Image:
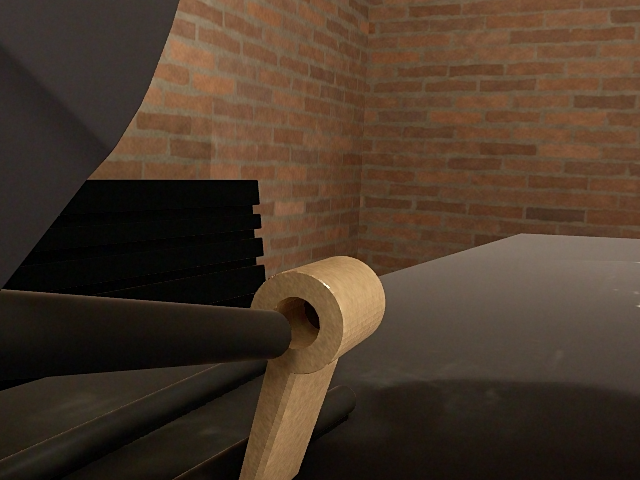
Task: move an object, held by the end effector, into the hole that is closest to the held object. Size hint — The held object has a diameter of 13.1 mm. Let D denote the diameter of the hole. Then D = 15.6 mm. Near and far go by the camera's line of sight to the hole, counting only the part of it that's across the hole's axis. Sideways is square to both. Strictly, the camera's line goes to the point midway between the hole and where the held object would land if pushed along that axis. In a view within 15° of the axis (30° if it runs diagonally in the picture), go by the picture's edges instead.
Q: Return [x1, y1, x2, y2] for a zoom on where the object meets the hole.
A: [170, 260, 330, 420]
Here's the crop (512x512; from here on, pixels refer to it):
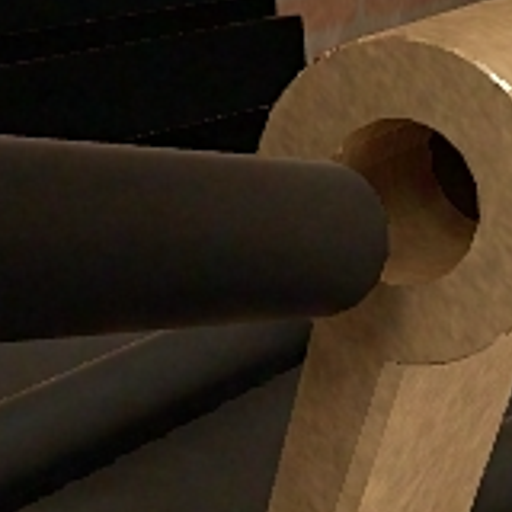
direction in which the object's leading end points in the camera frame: [0.36, 0.13, 0.93]
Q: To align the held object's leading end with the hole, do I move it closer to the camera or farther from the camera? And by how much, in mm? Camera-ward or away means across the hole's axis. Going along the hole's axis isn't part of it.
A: closer, 0.3 mm
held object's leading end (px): (328, 238)
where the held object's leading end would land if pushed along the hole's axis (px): (397, 204)
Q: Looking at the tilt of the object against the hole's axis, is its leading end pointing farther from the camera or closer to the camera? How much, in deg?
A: farther, 6°
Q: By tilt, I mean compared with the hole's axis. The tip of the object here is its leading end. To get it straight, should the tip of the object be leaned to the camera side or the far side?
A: Lean it 6° to the camera side.
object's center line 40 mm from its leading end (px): (85, 238)
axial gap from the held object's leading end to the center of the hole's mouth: 14.6 mm
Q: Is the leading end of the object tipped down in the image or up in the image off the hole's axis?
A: down
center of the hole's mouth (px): (400, 202)
